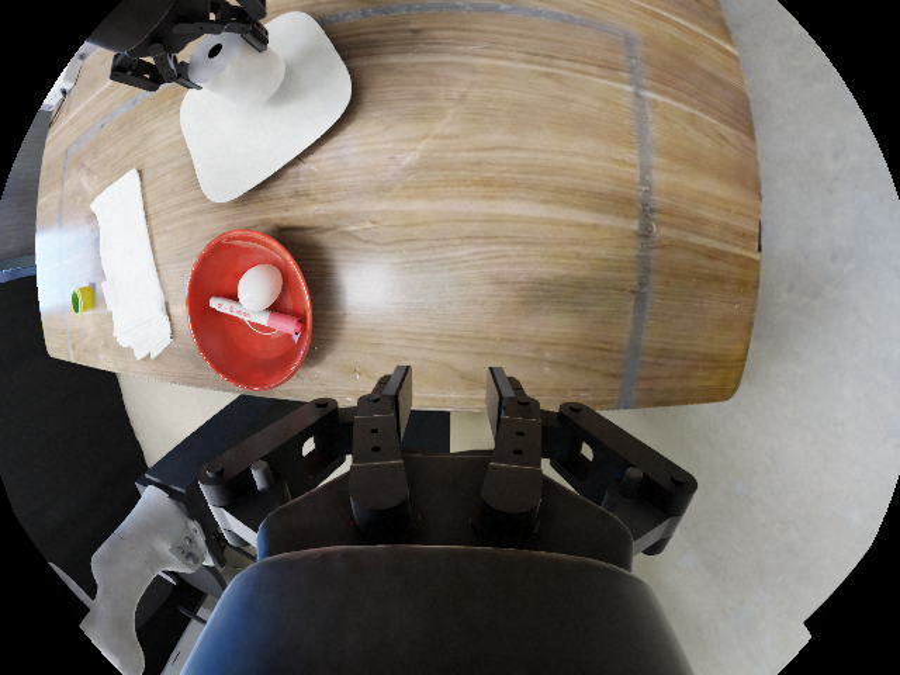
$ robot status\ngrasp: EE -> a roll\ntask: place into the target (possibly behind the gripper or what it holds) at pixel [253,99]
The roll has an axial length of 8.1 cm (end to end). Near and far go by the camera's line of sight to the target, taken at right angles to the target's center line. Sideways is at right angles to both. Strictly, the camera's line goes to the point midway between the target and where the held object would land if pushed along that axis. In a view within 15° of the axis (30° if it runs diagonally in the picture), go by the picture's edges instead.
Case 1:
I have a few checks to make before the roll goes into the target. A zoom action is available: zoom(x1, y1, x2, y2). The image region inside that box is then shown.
zoom(130, 0, 410, 280)
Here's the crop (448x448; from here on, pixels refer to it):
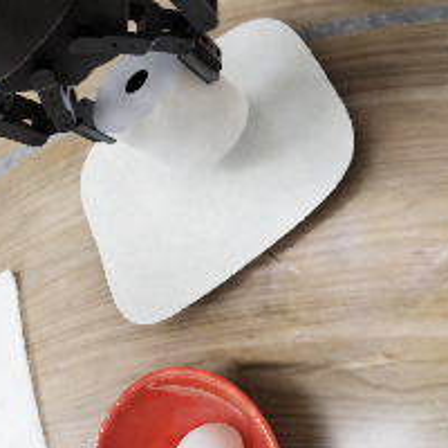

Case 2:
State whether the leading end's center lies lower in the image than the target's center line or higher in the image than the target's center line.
Higher
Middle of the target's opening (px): [198, 158]
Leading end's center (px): [204, 128]
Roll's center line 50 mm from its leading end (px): [164, 100]
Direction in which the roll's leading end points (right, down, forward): [0.01, -0.29, 0.96]
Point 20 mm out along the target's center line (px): [183, 148]

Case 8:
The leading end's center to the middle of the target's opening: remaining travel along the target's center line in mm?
Unclear at this size: probably 0 to 38 mm. A closer look would settle it.
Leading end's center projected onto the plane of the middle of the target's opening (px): [217, 138]
